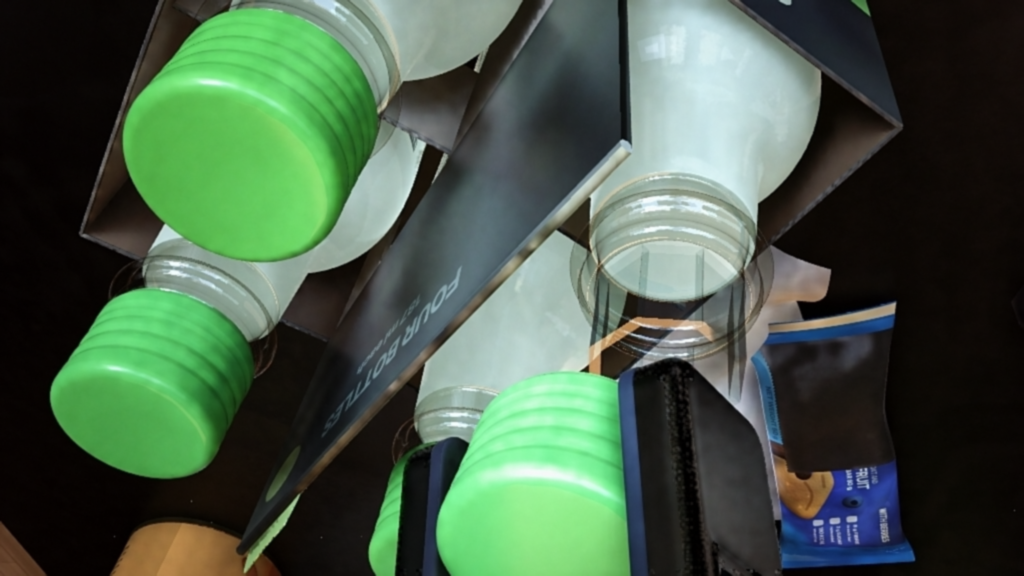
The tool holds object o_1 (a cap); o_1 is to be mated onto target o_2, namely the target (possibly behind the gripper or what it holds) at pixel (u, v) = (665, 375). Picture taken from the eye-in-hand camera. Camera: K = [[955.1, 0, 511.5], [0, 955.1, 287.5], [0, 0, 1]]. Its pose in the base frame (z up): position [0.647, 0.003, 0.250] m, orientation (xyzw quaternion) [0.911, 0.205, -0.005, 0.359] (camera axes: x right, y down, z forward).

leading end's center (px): (582, 456)
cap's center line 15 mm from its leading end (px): (555, 548)
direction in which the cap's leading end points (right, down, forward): [0.25, -0.50, 0.83]
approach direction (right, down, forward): [0.16, -0.65, 0.74]
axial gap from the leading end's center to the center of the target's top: 12.8 mm
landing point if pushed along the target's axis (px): (592, 377)

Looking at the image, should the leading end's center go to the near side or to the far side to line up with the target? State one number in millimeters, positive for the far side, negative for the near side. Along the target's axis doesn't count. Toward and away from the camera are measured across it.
-1.7

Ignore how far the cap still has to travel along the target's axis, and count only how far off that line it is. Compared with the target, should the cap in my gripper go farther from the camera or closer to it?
It should go closer to the camera.

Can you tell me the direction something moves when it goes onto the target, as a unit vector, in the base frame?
[0.00, 0.00, -1.00]

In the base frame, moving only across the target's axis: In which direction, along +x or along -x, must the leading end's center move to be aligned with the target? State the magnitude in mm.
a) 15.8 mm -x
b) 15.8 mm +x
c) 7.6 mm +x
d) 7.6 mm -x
c

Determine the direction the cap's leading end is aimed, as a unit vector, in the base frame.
[0.16, -0.12, -0.98]

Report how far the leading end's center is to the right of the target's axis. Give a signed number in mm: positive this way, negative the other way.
-9.0

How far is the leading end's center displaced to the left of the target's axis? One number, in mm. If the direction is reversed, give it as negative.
9.0

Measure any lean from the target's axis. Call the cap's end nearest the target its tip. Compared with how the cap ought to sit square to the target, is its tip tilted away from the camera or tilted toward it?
Away from the camera

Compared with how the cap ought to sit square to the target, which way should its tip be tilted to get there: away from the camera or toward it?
Toward it

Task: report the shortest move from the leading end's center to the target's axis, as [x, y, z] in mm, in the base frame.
[7.6, 5.1, 0.0]
